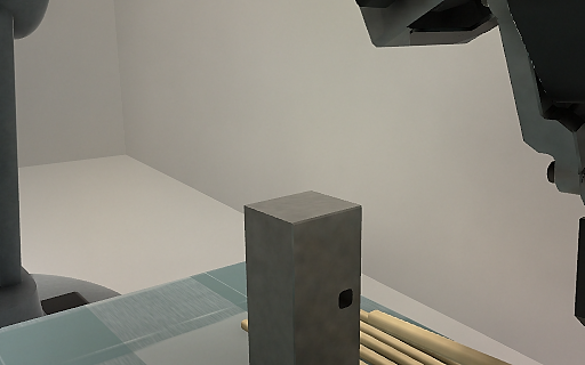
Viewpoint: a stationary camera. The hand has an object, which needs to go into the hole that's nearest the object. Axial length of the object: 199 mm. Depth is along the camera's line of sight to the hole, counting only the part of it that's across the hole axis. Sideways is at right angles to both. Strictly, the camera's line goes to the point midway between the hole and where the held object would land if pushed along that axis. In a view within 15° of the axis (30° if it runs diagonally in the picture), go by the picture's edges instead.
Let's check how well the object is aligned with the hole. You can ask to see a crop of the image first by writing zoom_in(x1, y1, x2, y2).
zoom_in(320, 205, 480, 365)
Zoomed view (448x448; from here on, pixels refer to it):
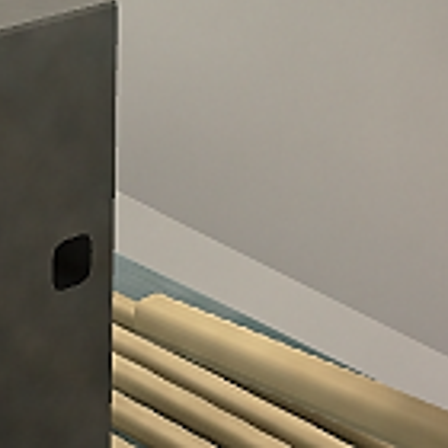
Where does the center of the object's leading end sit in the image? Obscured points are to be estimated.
[146, 313]
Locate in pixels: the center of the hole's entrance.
[72, 262]
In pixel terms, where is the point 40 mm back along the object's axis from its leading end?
[387, 414]
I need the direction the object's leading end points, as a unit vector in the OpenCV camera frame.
[-0.63, -0.13, 0.77]
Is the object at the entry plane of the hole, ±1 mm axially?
No
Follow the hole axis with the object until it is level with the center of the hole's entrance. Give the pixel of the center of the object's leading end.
[59, 271]
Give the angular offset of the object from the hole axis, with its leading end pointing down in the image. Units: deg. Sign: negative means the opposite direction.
3
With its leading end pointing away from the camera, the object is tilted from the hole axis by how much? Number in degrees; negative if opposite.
1
